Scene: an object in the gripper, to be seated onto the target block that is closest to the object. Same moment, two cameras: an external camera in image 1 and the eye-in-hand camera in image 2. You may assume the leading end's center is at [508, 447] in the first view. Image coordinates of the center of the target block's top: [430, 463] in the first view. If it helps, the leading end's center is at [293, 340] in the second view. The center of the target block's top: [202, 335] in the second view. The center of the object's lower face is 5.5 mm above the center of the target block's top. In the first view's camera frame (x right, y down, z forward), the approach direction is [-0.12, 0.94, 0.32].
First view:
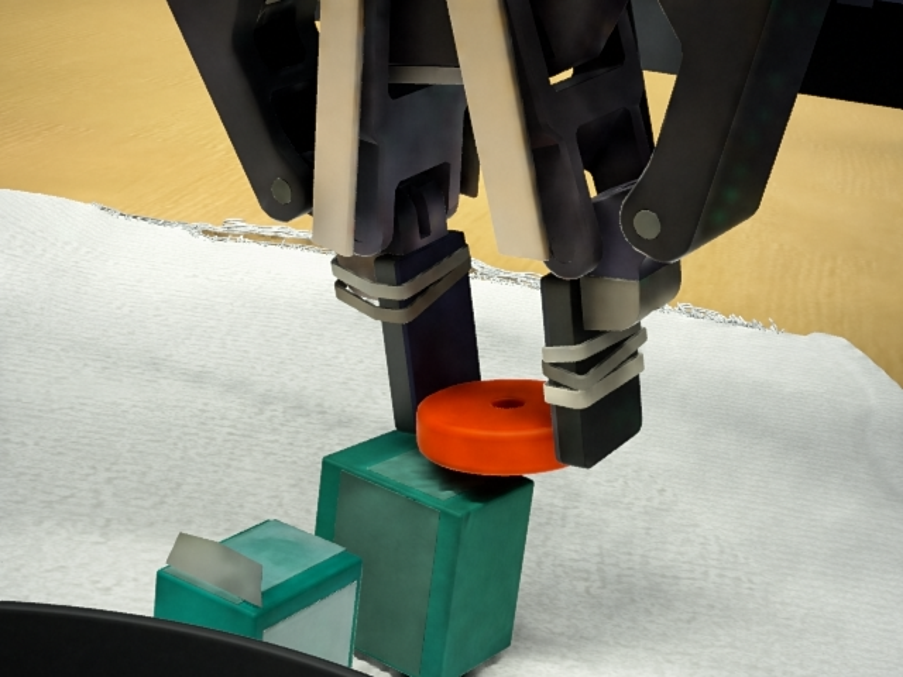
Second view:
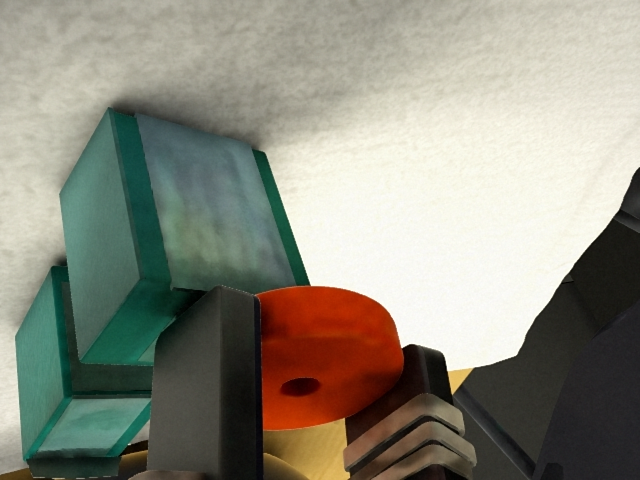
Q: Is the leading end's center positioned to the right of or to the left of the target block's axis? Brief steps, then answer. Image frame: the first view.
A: Leading end at [508, 447], target block at [430, 463]
Gap along the axis ≈ 5.5 mm
Pushed straight on, it lands at [505, 472]
Its miss has a component of 75.7 px to the right
Scale that way ≈ 5.0 px/mm
Offset = 75.7 / 5.0 = 15.1 mm
So: right
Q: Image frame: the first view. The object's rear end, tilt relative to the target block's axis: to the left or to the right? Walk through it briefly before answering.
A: Leading end at [508, 447]
10 mm back along its center line: [507, 399]
If it were straight, that would be at [515, 400]
The difference has a component of 7.5 px to the left
At about 5.07 px/mm, that's 7.5 / 5.07 = 1.5 mm
Its rear end leans asin(1.5 / 10) = 9° that way, so its leading end points to the right
So: left
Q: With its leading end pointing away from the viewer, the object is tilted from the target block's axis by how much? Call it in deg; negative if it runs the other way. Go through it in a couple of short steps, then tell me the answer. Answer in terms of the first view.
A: Leading end at [508, 447]
10 mm back along its center line: [507, 399]
If it were straight, that would be at [515, 400]
The difference has a component of 0.9 px away from the viewer
At about 1.75 px/mm, that's 0.9 / 1.75 = 0.5 mm
Its rear end leans asin(0.5 / 10) = 3° that way, so its leading end points toward the viewer
So: -3
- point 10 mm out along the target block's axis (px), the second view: [214, 385]
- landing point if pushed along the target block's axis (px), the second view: [285, 314]
